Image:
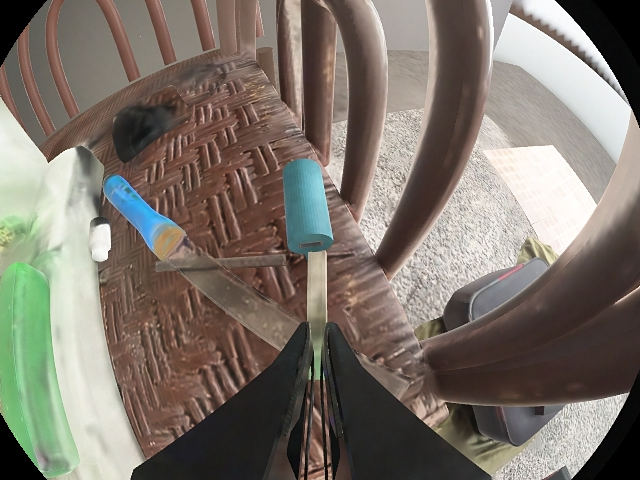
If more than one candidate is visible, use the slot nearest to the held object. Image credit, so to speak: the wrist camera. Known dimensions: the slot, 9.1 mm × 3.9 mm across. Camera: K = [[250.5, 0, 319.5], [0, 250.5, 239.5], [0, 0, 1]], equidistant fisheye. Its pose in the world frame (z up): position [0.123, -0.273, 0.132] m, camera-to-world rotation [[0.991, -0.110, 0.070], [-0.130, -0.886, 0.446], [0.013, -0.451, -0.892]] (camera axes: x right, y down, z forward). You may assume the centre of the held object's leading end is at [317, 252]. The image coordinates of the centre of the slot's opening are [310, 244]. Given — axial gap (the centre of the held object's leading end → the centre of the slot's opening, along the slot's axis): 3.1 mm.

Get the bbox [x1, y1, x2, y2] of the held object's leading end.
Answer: [308, 250, 326, 254]

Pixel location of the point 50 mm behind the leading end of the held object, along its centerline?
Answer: [317, 365]

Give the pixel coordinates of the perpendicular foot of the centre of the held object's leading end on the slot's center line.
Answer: [311, 250]

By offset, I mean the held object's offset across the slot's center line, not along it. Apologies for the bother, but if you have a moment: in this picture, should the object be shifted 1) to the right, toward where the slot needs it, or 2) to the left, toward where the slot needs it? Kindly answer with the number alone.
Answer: 2

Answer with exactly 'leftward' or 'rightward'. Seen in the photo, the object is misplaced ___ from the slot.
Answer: rightward

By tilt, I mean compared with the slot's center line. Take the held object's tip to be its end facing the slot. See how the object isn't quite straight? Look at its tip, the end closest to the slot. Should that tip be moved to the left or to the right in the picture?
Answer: Left

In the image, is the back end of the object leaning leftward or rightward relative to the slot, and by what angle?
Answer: Leftward, 7°

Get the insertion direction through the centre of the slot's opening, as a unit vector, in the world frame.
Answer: [0.00, 1.00, 0.00]

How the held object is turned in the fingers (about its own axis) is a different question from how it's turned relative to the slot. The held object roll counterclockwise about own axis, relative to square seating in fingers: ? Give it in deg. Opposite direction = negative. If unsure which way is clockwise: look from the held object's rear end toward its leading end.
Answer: 14

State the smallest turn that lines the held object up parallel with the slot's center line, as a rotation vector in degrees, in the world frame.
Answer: [0, 0, 7]

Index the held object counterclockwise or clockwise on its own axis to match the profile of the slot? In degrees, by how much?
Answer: Clockwise, 13°

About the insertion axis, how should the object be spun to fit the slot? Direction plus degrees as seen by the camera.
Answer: CW 13°

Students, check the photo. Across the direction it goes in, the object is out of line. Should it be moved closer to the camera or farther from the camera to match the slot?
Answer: Closer

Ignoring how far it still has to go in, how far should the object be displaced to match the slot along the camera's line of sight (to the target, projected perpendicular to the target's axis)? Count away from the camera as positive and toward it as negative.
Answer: -2 mm

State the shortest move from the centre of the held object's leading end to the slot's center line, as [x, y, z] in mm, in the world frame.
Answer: [-2.7, 0.0, 2.3]

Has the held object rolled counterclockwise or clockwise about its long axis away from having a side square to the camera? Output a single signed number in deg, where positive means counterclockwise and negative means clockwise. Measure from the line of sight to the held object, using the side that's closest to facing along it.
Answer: 15

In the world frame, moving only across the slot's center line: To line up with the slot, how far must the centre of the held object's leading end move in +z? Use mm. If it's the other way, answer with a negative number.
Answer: 2
